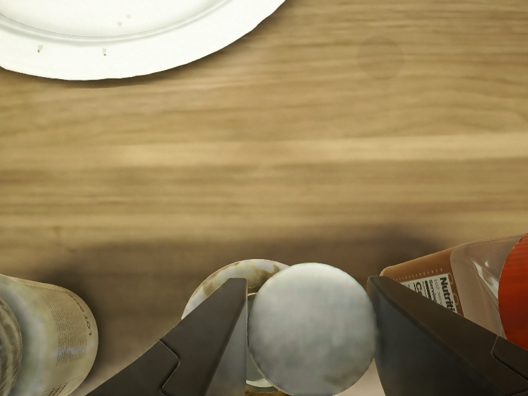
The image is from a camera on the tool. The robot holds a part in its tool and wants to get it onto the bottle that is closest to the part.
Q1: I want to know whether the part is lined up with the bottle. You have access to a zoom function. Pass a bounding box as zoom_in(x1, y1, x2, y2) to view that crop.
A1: zoom_in(200, 136, 460, 396)
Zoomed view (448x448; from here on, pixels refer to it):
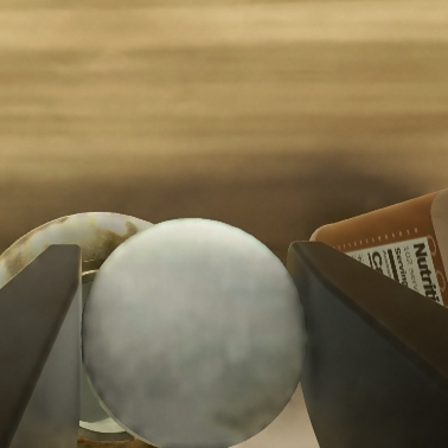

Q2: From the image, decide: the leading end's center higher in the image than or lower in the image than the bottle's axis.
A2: higher

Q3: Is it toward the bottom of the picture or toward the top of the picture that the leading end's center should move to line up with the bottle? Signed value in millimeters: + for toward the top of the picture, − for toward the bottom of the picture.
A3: -2
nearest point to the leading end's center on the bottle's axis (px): [113, 355]
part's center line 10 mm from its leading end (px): [193, 330]
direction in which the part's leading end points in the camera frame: [0.00, 0.32, 0.95]

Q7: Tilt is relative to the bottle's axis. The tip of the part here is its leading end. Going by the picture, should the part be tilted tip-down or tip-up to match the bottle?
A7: tip-up

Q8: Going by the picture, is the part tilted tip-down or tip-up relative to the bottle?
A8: tip-down

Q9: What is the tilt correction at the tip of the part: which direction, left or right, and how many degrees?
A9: Left, 4°
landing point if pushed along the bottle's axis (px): [181, 335]
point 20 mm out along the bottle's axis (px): [125, 362]
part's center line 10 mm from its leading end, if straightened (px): [200, 338]
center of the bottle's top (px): [110, 354]
